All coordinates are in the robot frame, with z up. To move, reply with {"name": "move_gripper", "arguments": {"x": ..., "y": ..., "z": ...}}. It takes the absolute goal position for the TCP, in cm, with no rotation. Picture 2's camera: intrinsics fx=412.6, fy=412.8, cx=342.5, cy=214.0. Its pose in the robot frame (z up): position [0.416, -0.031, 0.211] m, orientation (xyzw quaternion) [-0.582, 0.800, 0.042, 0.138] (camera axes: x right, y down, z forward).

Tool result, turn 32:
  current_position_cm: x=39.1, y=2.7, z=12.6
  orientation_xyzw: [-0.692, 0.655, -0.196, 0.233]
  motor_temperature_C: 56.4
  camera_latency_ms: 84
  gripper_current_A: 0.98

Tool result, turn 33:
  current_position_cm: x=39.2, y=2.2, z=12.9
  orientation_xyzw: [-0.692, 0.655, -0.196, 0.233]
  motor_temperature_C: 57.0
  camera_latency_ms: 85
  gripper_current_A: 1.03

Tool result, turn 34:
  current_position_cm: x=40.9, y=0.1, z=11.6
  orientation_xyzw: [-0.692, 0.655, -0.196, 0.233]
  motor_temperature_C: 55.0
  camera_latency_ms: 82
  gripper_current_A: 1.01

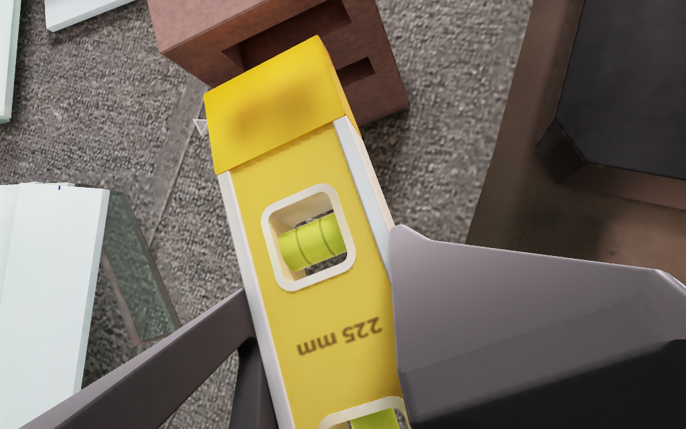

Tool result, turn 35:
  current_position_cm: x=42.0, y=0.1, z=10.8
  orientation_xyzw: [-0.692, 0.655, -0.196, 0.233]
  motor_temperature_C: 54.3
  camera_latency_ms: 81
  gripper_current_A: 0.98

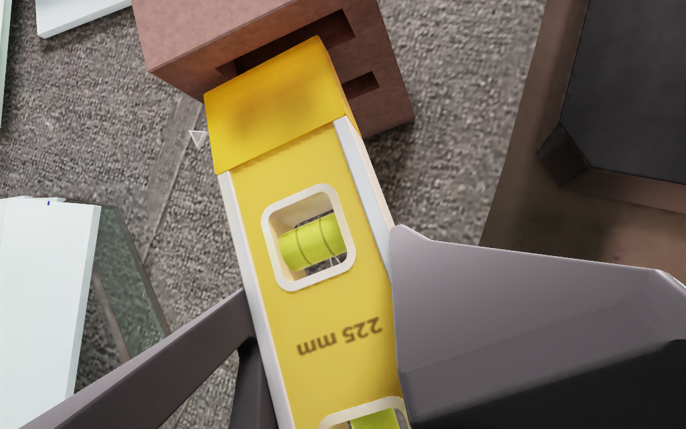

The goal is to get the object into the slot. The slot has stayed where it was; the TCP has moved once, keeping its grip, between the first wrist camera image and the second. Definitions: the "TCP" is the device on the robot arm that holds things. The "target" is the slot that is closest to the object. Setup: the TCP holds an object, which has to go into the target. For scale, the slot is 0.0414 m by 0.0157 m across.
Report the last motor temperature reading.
54.3 C
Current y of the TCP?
0.1 cm
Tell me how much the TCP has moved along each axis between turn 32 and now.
x=2.9, y=-2.6, z=-1.8
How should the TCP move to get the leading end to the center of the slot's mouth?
{"name": "move_gripper", "arguments": {"x": 42.4, "y": -0.7, "z": 10.6}}
